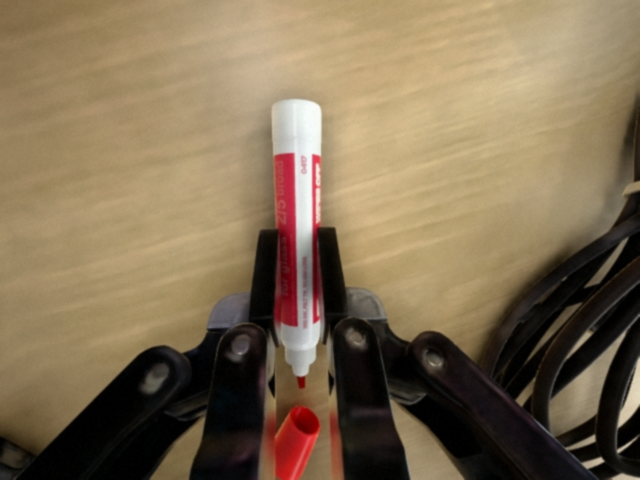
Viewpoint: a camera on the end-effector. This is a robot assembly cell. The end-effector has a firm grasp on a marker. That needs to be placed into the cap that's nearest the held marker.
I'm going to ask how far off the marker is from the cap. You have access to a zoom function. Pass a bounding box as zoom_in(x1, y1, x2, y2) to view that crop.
zoom_in(220, 310, 370, 460)
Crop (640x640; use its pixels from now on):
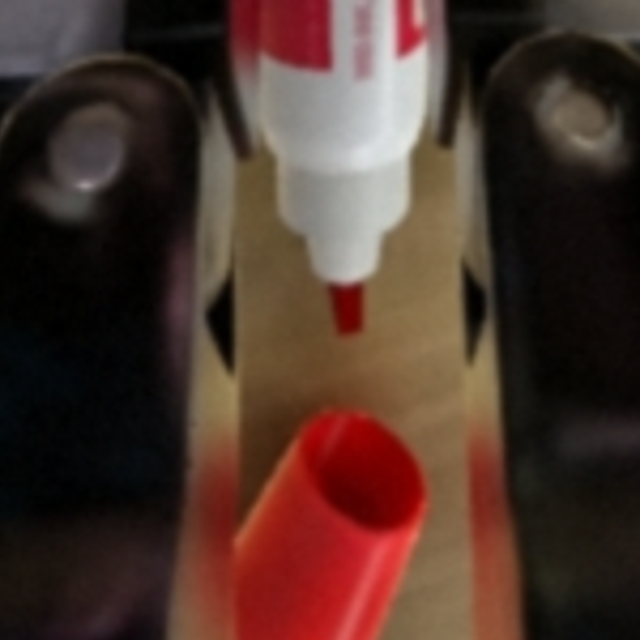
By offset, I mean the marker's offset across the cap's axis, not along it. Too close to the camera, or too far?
Too close.
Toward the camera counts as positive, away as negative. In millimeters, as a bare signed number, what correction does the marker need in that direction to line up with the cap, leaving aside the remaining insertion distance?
-8
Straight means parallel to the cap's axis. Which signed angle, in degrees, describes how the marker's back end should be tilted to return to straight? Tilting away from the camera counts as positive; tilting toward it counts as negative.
+7°
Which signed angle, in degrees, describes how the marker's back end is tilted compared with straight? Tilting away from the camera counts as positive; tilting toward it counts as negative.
-7°
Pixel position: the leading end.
(348, 326)
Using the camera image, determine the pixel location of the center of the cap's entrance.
(362, 469)
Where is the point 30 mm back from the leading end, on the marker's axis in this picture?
(343, 44)
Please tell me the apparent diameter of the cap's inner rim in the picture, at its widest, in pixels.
135 px
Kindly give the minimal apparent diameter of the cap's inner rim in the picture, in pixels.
93 px
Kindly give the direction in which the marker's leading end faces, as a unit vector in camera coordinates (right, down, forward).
[0.01, 0.99, 0.14]
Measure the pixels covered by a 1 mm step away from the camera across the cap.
7.0
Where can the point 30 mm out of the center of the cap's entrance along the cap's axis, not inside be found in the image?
(476, 234)
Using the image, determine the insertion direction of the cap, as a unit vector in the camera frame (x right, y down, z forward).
[-0.40, 0.91, 0.12]
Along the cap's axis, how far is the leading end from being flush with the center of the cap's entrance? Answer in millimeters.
19 mm
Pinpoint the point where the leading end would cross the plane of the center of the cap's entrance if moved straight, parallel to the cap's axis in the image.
(275, 480)
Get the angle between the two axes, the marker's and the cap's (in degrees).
24°
